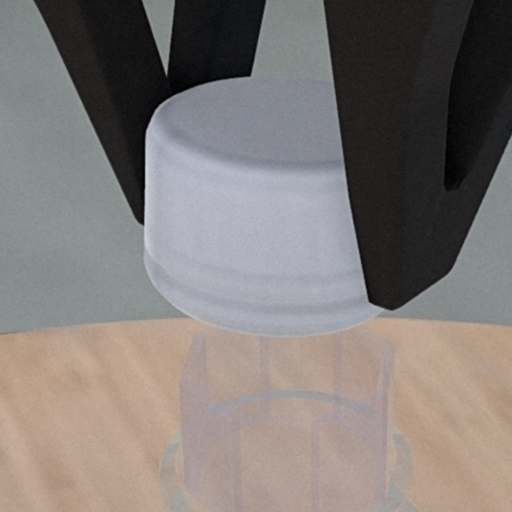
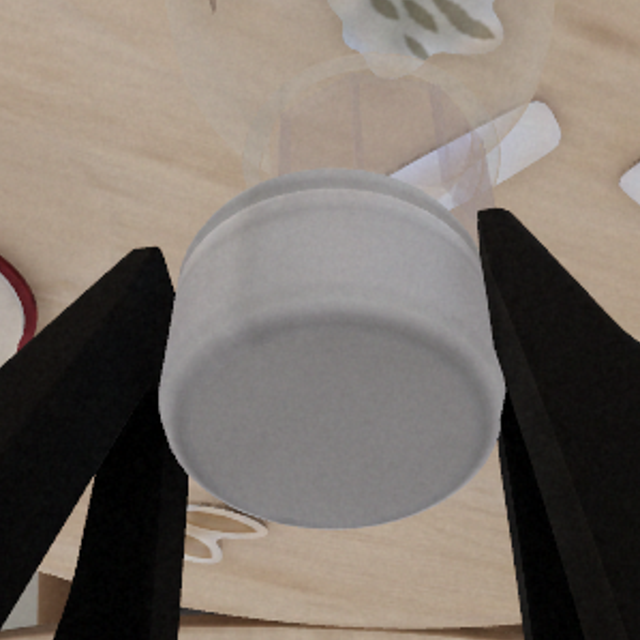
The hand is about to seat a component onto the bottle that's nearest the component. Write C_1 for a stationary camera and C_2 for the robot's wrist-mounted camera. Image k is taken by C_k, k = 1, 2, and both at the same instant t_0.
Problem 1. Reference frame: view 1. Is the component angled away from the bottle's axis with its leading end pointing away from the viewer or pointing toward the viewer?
Toward

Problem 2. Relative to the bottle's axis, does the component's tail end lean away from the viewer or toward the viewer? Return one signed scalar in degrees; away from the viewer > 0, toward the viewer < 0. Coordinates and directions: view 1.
5

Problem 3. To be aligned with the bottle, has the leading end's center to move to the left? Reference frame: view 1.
No

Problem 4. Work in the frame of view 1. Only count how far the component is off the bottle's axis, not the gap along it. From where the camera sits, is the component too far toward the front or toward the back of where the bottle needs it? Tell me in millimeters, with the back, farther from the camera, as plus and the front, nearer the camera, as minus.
+6.8 mm

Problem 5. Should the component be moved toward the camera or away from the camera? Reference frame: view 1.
toward the camera

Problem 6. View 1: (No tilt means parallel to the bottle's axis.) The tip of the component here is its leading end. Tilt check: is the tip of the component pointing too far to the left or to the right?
left

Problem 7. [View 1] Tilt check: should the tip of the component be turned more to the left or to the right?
right

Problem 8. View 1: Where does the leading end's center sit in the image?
(275, 282)

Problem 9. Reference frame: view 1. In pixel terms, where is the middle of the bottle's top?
(288, 363)

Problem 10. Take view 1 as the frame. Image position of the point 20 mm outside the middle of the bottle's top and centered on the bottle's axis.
(285, 222)

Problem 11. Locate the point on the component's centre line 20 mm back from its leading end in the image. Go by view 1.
(284, 130)

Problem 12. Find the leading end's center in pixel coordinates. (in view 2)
(332, 282)

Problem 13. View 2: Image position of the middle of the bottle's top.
(381, 256)

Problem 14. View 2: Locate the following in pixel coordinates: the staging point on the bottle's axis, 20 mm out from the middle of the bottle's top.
(389, 398)

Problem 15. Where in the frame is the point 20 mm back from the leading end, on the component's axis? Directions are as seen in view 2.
(332, 422)

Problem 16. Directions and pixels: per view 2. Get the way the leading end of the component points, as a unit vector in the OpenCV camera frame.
[0.09, -0.64, 0.76]

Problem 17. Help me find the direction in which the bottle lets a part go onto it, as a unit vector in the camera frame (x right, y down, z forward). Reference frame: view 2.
[0.07, -0.73, 0.68]

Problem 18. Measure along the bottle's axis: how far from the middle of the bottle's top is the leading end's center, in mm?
7.6 mm

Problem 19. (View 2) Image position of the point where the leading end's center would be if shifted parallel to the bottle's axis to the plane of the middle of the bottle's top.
(331, 232)

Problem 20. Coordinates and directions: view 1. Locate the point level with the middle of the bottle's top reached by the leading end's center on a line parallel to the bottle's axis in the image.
(276, 333)
